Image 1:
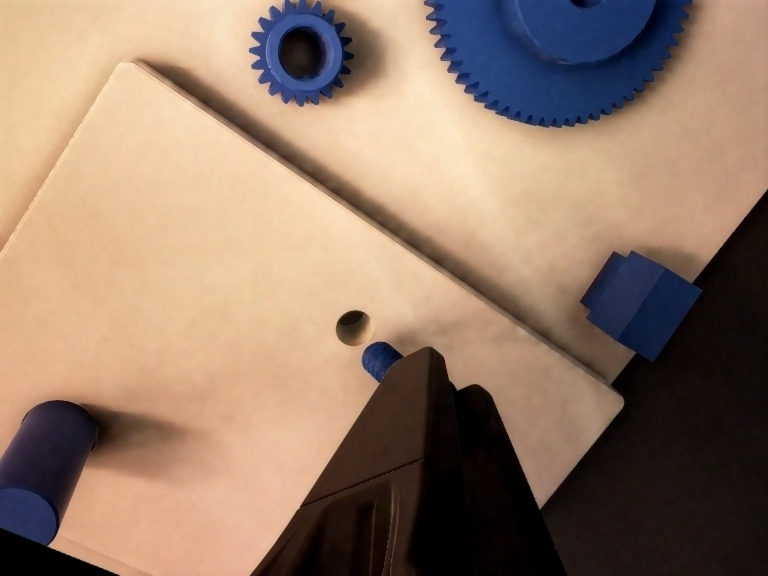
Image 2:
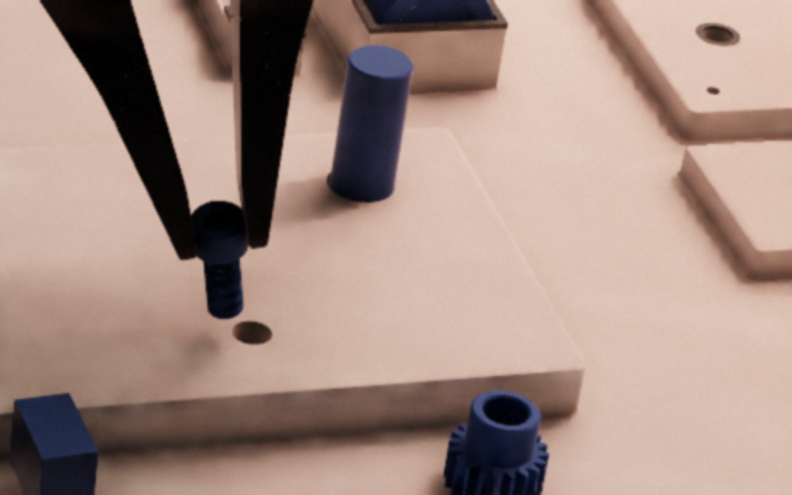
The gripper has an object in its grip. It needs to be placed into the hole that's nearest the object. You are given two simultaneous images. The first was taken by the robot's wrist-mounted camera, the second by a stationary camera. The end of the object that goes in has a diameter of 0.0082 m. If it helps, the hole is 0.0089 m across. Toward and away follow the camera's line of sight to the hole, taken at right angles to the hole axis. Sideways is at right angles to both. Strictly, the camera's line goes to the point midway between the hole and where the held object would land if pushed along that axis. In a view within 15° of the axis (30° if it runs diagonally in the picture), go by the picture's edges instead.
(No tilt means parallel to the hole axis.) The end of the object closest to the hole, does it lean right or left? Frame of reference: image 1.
It leans left.

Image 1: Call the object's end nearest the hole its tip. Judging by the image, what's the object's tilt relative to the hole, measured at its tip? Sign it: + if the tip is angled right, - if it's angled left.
-12.9°

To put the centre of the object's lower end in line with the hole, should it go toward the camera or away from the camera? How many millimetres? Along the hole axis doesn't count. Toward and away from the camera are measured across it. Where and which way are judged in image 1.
toward, 6.2 mm
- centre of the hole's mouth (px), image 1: [355, 328]
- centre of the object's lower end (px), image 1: [376, 356]
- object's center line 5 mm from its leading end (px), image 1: [385, 364]
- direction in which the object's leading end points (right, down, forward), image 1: [-0.41, -0.28, 0.87]
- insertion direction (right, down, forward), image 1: [-0.18, -0.30, 0.94]
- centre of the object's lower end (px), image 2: [225, 308]
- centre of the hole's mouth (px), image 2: [251, 332]
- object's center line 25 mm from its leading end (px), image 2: [220, 228]
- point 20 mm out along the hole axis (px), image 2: [261, 260]
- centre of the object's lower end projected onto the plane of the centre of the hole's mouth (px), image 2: [222, 330]
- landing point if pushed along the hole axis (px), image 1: [372, 346]

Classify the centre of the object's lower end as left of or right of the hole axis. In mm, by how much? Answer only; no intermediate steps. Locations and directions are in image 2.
left, 6.6 mm

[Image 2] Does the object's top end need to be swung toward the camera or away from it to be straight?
The top end needs to be swung away from the camera.

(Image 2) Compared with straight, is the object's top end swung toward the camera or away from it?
The top end is swung toward the camera.
